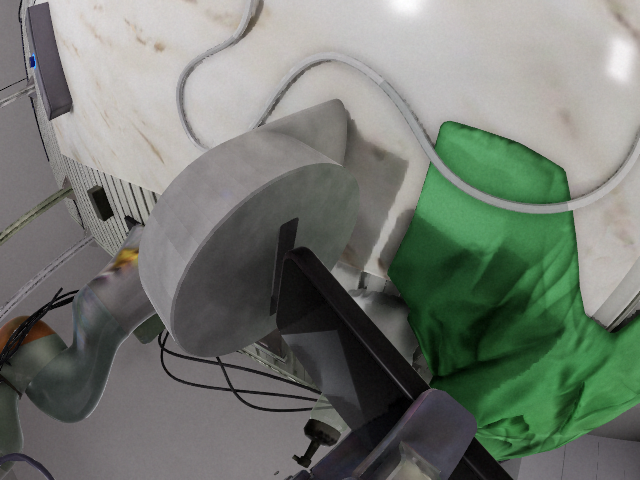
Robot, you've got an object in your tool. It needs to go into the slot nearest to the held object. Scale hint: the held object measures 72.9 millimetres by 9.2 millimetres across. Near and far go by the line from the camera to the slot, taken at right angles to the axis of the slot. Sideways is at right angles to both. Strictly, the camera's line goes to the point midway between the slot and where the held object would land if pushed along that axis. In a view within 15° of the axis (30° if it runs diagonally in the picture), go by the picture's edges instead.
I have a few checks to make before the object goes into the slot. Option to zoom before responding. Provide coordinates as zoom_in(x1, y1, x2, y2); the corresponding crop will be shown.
zoom_in(180, 120, 490, 430)
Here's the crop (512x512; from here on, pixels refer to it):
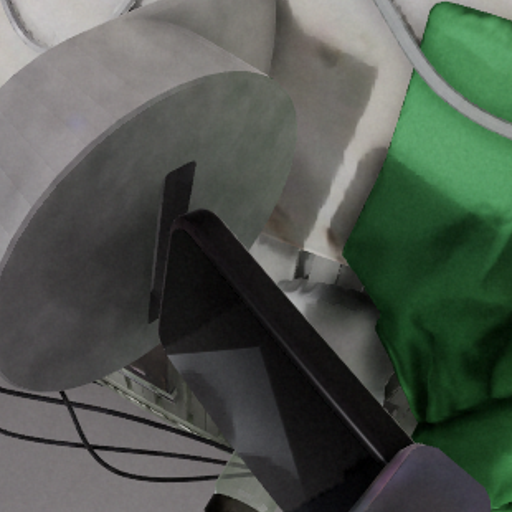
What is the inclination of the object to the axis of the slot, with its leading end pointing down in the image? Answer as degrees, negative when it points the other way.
-9.2
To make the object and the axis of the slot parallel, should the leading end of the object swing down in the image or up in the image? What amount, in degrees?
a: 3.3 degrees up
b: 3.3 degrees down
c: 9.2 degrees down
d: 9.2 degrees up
c
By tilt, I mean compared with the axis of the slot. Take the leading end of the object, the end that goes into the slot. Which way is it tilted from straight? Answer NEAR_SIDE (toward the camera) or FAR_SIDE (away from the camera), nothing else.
FAR_SIDE
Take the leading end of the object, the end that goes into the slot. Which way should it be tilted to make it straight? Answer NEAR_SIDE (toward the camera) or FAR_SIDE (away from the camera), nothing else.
NEAR_SIDE
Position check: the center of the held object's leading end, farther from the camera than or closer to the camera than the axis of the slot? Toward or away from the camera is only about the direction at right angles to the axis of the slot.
Closer
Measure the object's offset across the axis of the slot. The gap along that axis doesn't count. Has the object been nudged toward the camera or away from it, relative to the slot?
Toward it
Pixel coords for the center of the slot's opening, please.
[167, 256]
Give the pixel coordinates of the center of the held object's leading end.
[172, 279]
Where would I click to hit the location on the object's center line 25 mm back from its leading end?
[219, 342]
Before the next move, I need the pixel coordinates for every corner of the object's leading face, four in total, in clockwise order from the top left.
[169, 214], [198, 203], [175, 322], [155, 332]
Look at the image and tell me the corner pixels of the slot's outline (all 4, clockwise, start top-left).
[162, 176], [197, 158], [171, 308], [147, 325]
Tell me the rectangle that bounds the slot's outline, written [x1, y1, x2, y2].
[147, 158, 197, 325]
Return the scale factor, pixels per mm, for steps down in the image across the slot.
3.1
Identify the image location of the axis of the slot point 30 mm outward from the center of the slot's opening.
[234, 319]
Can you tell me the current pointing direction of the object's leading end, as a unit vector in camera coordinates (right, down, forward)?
[-0.58, -0.65, 0.49]
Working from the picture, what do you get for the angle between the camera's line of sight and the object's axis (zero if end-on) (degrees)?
63.7
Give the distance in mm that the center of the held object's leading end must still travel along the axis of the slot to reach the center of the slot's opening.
7.6 mm
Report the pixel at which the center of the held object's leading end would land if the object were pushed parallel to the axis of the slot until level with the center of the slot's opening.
[156, 263]
